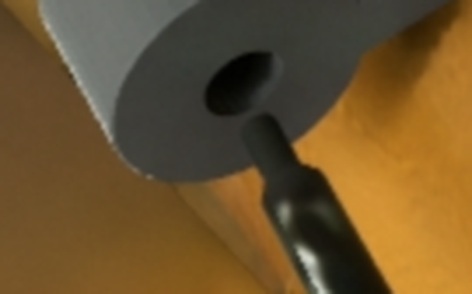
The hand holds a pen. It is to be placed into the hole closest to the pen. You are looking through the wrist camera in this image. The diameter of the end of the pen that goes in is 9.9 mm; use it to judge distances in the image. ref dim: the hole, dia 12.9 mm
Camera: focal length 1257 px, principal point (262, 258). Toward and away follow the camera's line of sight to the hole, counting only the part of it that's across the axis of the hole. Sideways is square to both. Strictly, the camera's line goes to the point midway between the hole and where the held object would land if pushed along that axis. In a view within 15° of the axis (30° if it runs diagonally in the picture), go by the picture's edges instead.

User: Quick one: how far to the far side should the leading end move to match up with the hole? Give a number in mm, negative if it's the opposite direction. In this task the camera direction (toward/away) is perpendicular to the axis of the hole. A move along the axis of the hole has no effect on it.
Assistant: 0.0
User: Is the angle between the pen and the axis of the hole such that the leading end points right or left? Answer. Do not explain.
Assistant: right
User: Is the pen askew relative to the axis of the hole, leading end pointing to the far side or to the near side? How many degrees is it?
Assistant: far side, 5°
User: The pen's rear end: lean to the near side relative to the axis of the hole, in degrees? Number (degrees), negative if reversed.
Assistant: 5
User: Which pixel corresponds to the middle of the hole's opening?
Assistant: (243, 84)
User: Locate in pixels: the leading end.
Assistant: (258, 128)
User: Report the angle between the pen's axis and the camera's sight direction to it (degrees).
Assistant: 50°
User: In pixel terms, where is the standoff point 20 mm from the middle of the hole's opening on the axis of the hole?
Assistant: (306, 180)
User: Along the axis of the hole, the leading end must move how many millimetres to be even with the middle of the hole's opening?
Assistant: 8.2 mm
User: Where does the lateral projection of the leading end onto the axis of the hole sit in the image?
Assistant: (268, 122)
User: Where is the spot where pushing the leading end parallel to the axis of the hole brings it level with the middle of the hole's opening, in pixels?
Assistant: (233, 90)
